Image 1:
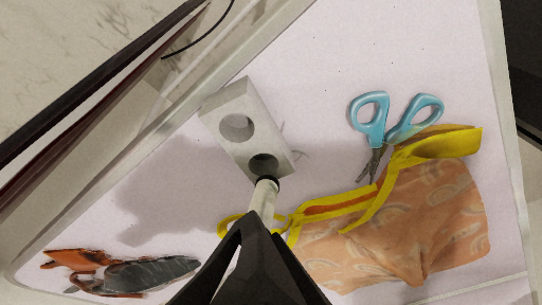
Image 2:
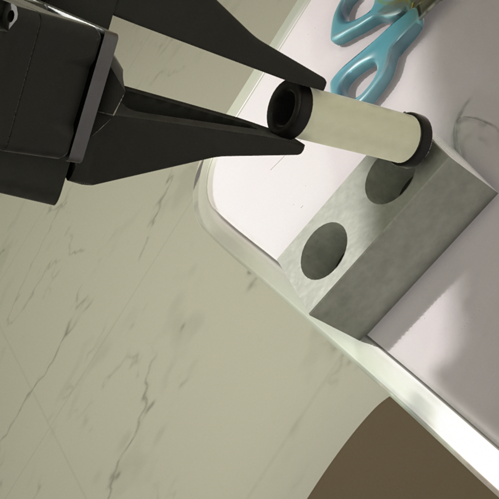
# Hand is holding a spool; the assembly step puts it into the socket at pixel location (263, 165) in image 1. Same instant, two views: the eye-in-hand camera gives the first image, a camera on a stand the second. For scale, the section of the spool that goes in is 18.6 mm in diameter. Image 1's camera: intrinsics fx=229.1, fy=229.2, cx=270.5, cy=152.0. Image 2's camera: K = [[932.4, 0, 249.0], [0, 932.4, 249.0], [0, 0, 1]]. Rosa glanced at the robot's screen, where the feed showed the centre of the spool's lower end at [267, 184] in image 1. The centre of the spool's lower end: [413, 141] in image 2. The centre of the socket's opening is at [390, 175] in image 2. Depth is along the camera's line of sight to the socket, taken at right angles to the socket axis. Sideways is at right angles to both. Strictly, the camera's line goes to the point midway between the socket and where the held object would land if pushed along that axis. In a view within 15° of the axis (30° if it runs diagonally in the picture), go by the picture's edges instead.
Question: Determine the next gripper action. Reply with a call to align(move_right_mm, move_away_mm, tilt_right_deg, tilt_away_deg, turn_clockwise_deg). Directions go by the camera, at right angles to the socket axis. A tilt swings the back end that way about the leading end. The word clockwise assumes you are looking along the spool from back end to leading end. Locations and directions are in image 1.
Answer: align(-2.3, -15.0, 10, 11, 0)
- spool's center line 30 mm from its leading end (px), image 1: [261, 212]
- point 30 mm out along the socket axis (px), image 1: [265, 197]
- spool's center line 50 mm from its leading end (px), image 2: [295, 106]
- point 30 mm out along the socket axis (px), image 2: [332, 135]
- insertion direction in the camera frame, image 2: [0.72, 0.39, 0.57]
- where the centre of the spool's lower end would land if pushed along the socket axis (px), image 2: [423, 149]
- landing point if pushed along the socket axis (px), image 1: [267, 179]
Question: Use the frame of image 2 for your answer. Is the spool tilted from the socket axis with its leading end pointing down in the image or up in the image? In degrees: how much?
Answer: up, 15°
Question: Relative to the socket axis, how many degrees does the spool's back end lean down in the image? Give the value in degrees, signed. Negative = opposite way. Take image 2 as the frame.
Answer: 15
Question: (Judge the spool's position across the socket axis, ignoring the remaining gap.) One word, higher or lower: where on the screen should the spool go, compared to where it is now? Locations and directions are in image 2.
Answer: lower
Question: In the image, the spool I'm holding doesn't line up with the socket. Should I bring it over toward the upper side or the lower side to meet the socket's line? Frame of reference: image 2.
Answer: lower
